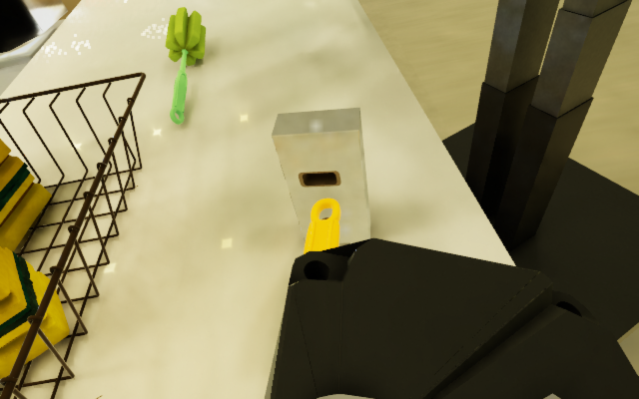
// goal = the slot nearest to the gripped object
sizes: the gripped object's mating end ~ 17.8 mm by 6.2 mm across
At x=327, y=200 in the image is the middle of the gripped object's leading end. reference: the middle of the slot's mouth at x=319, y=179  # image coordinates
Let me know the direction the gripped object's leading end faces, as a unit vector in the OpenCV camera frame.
[0.10, -0.66, 0.75]
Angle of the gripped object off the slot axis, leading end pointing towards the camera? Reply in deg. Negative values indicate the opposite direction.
-7
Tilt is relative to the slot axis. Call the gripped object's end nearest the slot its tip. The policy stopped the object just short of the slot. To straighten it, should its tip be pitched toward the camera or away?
Its tip should be pitched toward the camera.
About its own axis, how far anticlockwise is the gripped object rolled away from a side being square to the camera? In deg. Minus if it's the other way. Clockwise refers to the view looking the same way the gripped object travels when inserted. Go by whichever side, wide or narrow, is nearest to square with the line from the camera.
+17
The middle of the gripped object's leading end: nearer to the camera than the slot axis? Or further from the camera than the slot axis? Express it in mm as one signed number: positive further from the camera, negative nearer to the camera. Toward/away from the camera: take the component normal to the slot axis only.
-4.4
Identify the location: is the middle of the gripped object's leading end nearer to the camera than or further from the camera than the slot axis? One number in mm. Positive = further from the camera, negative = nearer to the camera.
-4.4
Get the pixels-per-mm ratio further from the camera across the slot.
1.0
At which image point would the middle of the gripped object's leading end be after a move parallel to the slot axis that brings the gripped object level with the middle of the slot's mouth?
x=330, y=175
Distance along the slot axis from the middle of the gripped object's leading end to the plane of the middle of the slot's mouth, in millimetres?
22.4 mm
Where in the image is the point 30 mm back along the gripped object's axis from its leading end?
x=322, y=236
